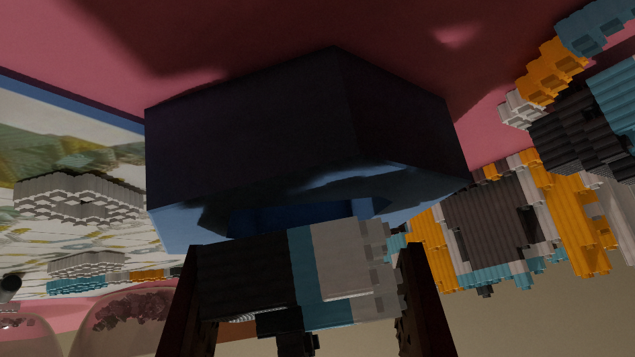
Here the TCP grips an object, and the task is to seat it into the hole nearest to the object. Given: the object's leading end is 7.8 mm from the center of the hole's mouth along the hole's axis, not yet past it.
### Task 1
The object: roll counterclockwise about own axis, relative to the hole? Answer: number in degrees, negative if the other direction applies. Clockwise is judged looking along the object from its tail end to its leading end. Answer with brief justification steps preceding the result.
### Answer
Across its leading end, its midline runs from (223, 257) to (385, 227)
Matched to the hole, that would run from (218, 251) to (378, 235)
So it's rolled about 21° counterclockwise
Answer: 21
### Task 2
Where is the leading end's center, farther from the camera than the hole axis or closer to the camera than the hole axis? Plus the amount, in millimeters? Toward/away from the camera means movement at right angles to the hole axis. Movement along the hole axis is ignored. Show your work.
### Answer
Leading end at (302, 243), hole at (305, 222)
Gap along the axis ≈ 7.8 mm
Pushed straight in, it lands at (298, 216)
Its miss has a component of 7.1 px closer to the camera
Scale that way ≈ 0.79 px/mm
Offset = 7.1 / 0.79 = 9.0 mm
Answer: Closer, 9.0 mm
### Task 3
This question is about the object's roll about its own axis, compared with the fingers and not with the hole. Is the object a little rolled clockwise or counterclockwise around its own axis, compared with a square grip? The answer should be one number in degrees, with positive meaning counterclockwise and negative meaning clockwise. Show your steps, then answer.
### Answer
Across its leading end, its midline runs from (223, 257) to (385, 227)
Square in the fingers, that would run from (220, 256) to (384, 230)
So it's rolled about 7° counterclockwise
Answer: 7
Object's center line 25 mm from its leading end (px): (317, 338)
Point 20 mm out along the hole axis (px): (316, 288)
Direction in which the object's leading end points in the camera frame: [-0.15, -0.91, 0.39]
